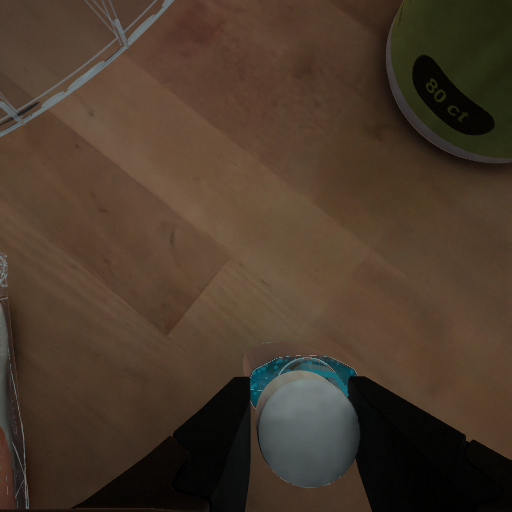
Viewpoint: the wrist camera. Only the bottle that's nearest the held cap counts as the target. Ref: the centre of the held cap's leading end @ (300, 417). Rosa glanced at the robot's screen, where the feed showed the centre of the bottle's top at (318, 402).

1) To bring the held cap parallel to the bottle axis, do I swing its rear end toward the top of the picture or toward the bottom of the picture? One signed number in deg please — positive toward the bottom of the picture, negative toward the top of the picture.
+4
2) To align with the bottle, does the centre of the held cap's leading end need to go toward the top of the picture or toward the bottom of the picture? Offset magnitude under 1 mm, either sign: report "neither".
up
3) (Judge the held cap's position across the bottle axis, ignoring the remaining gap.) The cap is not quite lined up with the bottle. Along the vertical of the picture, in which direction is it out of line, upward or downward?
Downward
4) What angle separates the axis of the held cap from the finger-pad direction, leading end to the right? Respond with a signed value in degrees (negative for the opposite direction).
-1
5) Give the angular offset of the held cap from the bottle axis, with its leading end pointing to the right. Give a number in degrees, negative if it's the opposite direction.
+3
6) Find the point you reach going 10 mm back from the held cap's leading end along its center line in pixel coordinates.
(304, 424)
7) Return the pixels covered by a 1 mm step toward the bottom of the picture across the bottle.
3.9
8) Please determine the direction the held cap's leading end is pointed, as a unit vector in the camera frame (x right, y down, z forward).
[0.00, 0.21, 0.98]
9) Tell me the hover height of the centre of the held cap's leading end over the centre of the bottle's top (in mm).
4 mm
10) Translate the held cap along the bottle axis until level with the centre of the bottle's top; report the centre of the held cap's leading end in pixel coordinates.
(298, 413)
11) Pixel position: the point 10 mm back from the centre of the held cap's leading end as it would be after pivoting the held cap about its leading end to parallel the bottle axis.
(307, 428)
